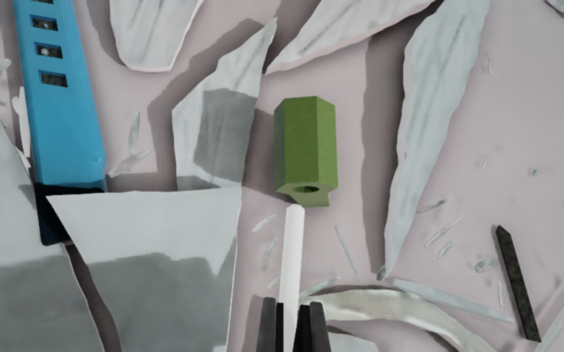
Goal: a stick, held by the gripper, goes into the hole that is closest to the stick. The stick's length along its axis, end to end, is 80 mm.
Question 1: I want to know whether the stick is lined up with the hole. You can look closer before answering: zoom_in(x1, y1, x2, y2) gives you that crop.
zoom_in(190, 140, 340, 290)
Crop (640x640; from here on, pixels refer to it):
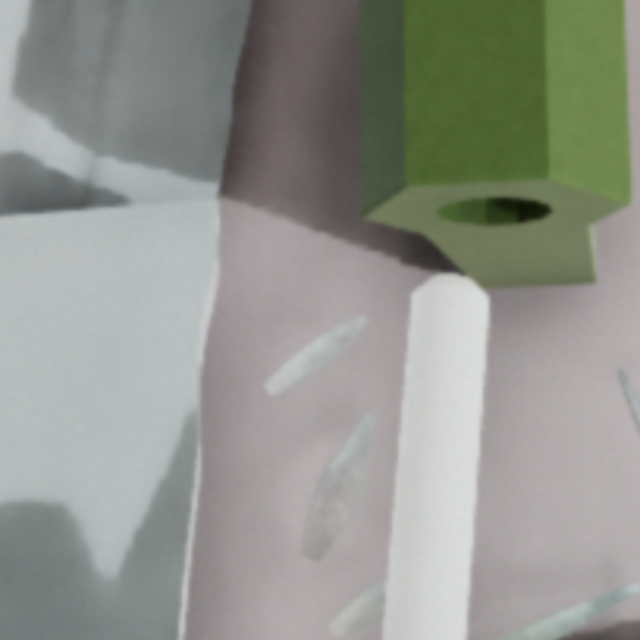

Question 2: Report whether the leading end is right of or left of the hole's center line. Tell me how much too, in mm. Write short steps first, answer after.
Leading end at (452, 281), hole at (494, 211)
Gap along the axis ≈ 7.1 mm
Pushed straight in, it lands at (451, 204)
Its miss has a component of 43.1 px left
Scale that way ≈ 10.91 px/mm
Offset = 43.1 / 10.91 = 4.0 mm
=> Left, 4.0 mm

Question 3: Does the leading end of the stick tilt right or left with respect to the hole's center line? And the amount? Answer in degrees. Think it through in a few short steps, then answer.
Leading end at (452, 281)
30 mm back along its center line: (426, 613)
If it were straight, that would be at (457, 621)
The difference has a component of 29.9 px left
At about 11.67 px/mm, that's 29.9 / 11.67 = 2.6 mm
Its rear end leans asin(2.6 / 30) = 5° that way, so its leading end points right
=> Right, 5°

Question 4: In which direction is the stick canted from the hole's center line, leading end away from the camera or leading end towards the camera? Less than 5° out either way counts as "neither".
Away

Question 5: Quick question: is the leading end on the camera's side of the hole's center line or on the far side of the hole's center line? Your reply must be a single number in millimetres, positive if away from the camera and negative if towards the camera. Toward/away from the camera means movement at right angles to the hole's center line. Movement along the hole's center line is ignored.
-2.9

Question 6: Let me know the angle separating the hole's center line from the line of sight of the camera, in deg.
76°

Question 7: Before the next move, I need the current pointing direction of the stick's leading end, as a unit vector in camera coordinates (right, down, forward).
[0.08, -0.91, 0.40]
